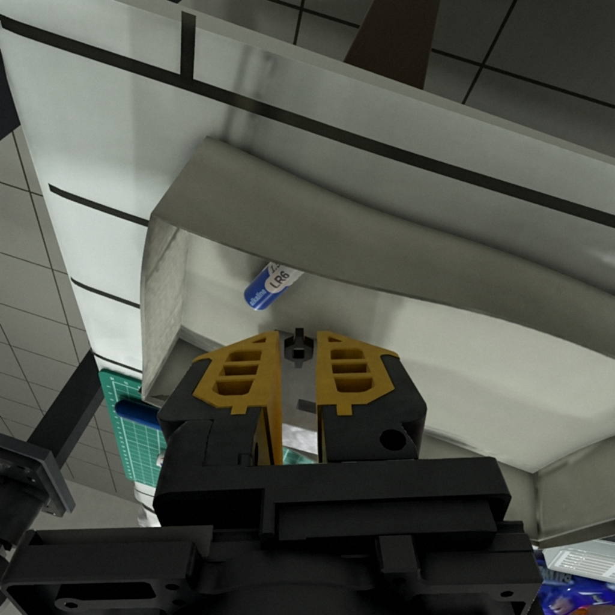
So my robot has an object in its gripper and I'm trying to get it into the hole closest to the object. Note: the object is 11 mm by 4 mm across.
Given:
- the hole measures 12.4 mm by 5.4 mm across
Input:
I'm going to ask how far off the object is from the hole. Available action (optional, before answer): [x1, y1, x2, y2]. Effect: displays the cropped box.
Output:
[230, 280, 380, 430]
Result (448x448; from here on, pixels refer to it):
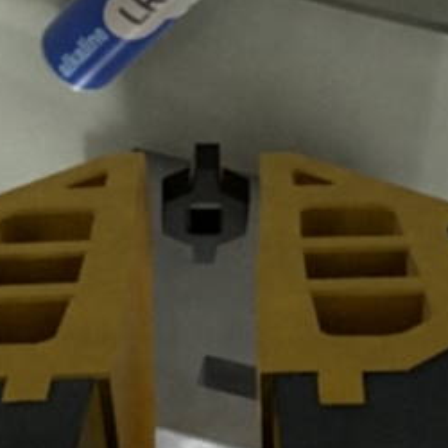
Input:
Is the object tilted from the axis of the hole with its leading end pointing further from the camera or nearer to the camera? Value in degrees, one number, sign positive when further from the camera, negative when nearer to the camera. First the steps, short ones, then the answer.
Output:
If it were straight, the object would be seen about 34° from end-on
It's seen about 29° from end-on
Its tail end leans 34 - 29 = 5° nearer to the camera, so its leading end points further from the camera
Final answer: +5
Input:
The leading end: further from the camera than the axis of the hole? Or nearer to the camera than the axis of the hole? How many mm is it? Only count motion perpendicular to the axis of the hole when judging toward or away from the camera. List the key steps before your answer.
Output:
Leading end at (202, 252), hole at (240, 379)
Gap along the axis ≈ 29.5 mm
Pushed straight in, it lands at (196, 363)
Its miss has a component of 12.8 px further from the camera
Scale that way ≈ 5.98 px/mm
Offset = 12.8 / 5.98 = 2.1 mm
Final answer: 2.1 mm further
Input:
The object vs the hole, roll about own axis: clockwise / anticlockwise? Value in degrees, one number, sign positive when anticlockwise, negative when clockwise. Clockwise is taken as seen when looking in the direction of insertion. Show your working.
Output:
Across its leading end, its midline runs from (190, 252) to (215, 252)
Matched to the hole, that would run from (191, 249) to (214, 255)
So it's rolled about 16° anticlockwise
Final answer: +16
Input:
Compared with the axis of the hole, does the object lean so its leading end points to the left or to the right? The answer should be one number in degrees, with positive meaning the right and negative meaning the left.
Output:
0
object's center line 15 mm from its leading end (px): (205, 193)
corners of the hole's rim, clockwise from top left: (205, 354), (285, 374), (277, 406), (195, 385)
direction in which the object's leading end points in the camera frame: [-0.04, 0.59, 0.81]
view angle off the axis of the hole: 29°
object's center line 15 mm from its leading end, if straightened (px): (206, 185)
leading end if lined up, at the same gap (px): (252, 270)
